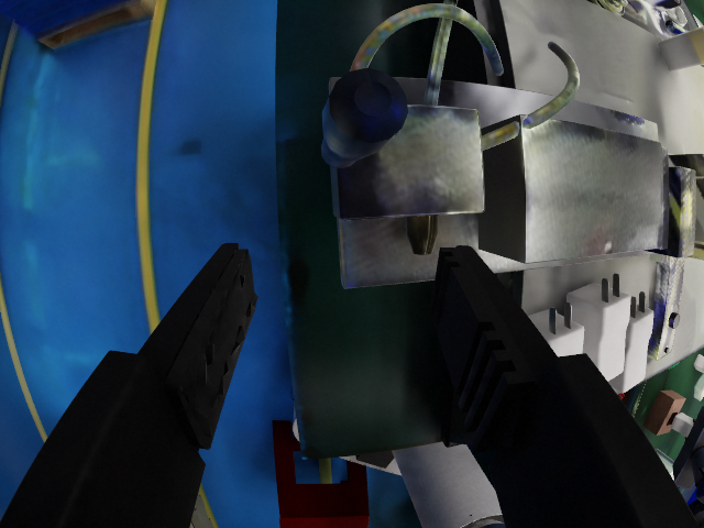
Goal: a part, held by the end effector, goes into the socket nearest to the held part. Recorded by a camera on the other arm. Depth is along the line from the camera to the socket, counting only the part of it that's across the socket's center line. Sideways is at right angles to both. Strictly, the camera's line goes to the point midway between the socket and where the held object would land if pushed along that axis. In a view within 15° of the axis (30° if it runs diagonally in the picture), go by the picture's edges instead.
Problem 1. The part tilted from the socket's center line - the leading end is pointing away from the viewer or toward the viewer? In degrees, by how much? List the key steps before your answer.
If it were straight, the part would be seen about 72° from end-on
It's seen about 74° from end-on
Its back end leans 74 - 72 = 2° away from the viewer, so its leading end points toward the viewer
Final answer: toward, 2°
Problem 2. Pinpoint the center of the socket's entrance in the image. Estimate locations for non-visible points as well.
(672, 418)
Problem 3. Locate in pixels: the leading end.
(675, 419)
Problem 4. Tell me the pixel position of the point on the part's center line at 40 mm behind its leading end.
(687, 426)
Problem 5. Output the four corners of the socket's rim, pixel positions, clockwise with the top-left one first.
(672, 413), (678, 412), (672, 424), (665, 425)
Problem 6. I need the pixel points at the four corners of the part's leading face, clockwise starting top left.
(675, 415), (681, 411), (676, 423), (669, 427)
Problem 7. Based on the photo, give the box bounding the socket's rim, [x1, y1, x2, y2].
[665, 412, 678, 425]
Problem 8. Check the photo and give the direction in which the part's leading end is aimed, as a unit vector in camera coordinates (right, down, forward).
[-0.18, -0.15, 0.97]
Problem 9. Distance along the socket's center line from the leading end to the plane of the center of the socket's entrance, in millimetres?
Hard to tell from this far: about 0 to 27 mm. A closer look would help.
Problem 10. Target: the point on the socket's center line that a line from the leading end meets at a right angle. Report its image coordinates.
(674, 420)
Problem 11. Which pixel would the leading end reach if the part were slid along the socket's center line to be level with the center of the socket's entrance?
(673, 418)
